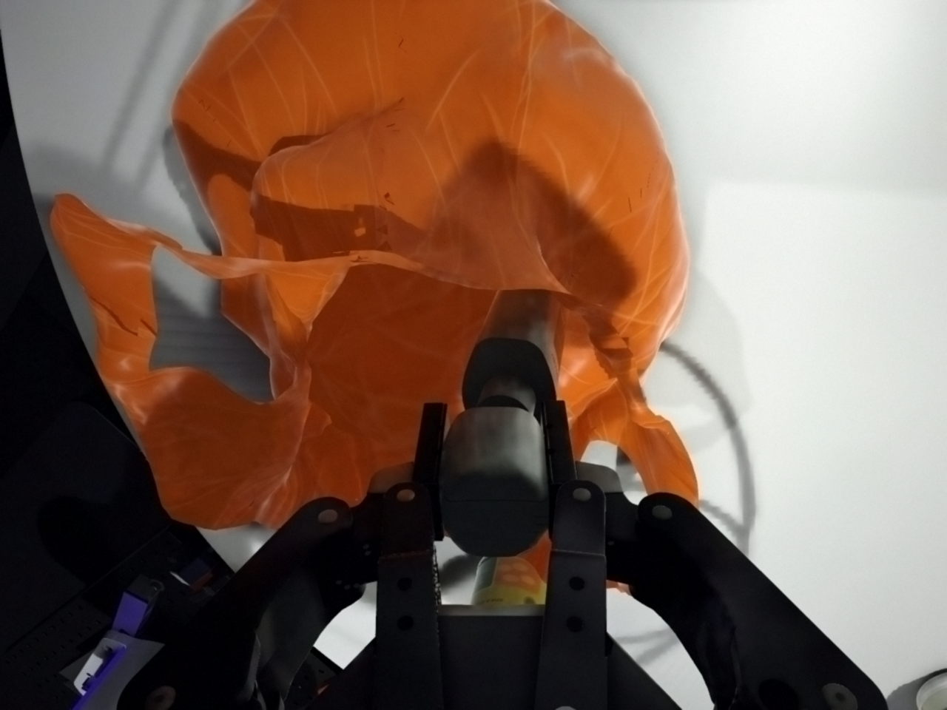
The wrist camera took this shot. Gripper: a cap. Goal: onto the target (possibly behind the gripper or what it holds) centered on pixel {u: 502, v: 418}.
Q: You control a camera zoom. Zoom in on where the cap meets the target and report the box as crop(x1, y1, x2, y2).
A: crop(400, 340, 620, 560)
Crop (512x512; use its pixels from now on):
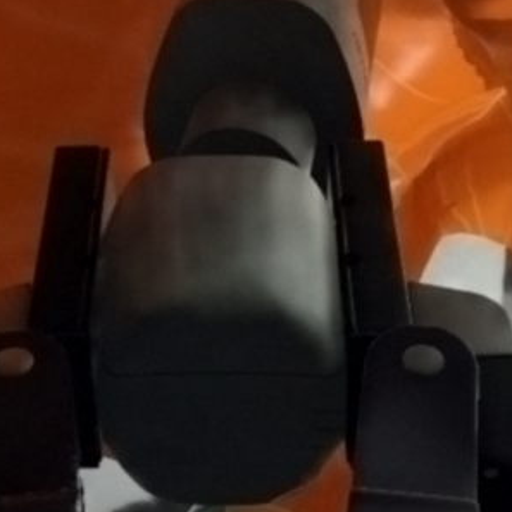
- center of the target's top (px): [238, 183]
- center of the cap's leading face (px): [222, 268]
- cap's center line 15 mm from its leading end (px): [222, 373]
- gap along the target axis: 14.6 mm
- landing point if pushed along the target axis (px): [240, 199]
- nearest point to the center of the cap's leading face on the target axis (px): [219, 252]
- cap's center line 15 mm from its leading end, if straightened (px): [200, 351]
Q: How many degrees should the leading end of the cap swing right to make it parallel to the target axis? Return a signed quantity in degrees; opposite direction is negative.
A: +12.5
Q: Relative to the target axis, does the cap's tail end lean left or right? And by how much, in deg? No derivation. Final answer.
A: 12.5° right
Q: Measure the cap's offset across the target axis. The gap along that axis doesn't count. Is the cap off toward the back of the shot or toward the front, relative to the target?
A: Toward the back
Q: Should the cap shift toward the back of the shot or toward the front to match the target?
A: Toward the front
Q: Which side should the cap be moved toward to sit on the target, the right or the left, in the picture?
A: left
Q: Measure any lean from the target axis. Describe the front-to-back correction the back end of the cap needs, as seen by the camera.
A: Leaning toward the camera
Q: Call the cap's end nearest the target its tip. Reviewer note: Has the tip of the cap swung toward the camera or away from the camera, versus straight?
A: The tip has swung 12.3° toward the camera.
